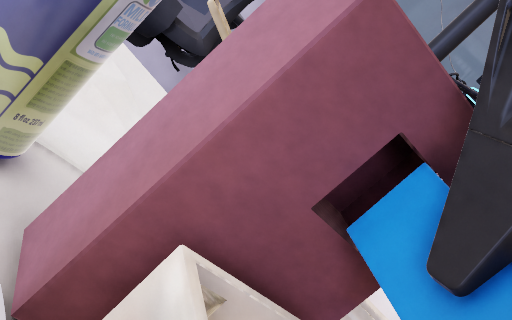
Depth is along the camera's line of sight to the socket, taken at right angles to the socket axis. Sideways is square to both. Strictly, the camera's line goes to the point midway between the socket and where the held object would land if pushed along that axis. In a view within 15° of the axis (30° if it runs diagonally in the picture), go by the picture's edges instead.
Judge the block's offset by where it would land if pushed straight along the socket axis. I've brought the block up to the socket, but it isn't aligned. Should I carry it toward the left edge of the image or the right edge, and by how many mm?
The left edge, 2.4 mm

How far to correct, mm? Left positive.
2.4 mm

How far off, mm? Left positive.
-2.4 mm

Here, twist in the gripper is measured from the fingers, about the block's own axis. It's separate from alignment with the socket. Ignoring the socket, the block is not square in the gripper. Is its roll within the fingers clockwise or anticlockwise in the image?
Anticlockwise

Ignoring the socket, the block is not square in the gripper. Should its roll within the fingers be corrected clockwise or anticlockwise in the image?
Clockwise

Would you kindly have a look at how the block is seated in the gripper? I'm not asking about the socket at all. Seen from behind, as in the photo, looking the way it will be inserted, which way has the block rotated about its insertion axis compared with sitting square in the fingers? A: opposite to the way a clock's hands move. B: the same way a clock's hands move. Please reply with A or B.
A

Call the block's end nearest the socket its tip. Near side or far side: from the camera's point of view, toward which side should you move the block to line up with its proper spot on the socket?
Near side

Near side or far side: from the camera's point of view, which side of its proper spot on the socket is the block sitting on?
Far side

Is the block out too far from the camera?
Yes
